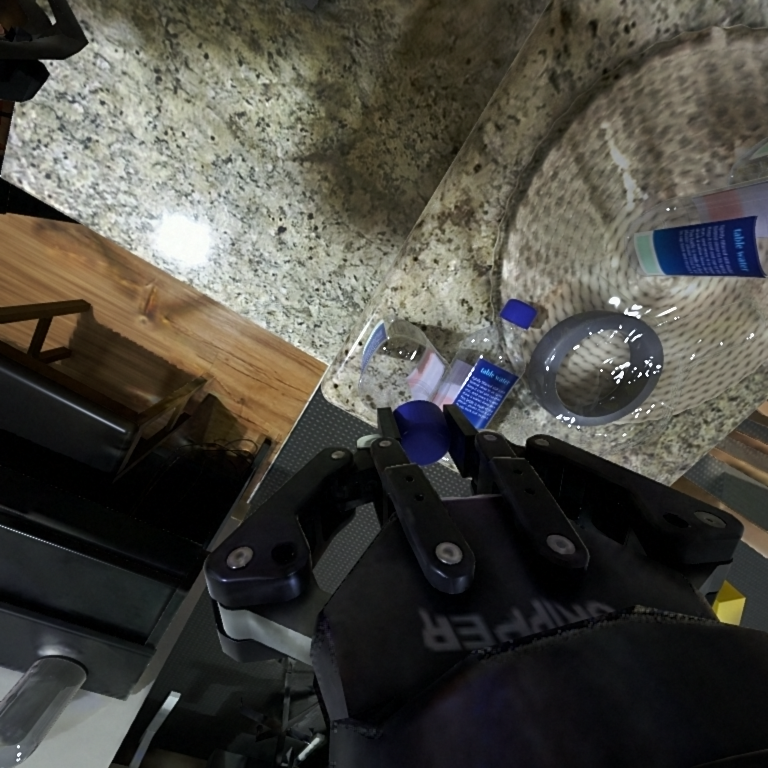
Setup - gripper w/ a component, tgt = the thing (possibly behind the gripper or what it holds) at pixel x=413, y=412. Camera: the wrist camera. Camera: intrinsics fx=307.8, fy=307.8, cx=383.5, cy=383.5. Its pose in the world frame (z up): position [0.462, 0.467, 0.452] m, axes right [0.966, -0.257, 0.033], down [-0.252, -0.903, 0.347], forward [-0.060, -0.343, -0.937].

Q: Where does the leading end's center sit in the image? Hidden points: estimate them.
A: (415, 422)

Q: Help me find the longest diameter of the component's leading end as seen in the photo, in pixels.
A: 57 px

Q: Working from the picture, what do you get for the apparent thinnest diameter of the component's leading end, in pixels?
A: 42 px

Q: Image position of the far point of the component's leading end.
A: (421, 442)

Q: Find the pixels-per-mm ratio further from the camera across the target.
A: 1.5

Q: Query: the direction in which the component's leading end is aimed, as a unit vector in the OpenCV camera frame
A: [-0.10, -0.55, 0.83]

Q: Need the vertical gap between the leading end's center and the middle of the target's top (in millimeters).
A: 12.3 mm

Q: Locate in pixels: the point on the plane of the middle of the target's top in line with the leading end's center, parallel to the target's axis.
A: (413, 412)

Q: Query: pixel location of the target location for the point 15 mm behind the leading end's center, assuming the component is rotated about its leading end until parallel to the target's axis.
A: (419, 436)

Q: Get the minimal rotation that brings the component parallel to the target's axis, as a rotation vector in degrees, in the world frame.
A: [-14, 0, 0]

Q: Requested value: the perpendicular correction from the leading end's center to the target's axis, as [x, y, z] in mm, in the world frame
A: [0.1, 0.2, 0.0]

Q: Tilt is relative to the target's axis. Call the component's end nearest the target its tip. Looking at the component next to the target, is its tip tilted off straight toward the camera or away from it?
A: Its tip is tilted off toward the camera.

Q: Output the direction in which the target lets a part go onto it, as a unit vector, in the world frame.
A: [0.00, 0.00, -1.00]
